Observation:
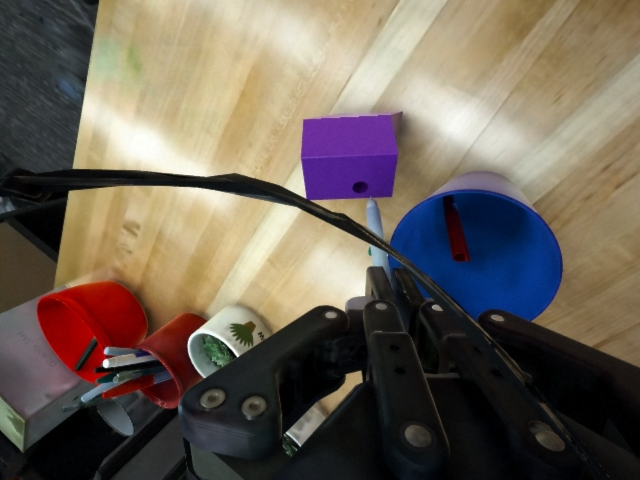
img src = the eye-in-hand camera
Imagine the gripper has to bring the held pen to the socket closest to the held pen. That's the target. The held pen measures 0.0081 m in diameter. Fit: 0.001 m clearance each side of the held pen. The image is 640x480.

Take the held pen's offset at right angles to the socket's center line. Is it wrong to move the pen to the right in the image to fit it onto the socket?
Yes
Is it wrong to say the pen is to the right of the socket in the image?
No
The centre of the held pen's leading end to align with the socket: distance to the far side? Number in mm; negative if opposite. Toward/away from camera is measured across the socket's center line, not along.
-2.3
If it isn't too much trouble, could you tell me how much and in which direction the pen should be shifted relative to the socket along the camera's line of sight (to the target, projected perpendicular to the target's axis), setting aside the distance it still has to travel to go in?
2.3 mm toward the camera
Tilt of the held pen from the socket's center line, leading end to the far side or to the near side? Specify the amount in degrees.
Far side, 7 degrees
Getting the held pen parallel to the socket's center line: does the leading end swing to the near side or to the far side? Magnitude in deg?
Near side, 7 degrees
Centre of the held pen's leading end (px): (370, 196)
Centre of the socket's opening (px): (360, 187)
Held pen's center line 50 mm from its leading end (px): (379, 255)
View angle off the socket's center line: 44 degrees
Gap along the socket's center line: 7.0 mm
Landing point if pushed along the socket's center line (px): (370, 188)
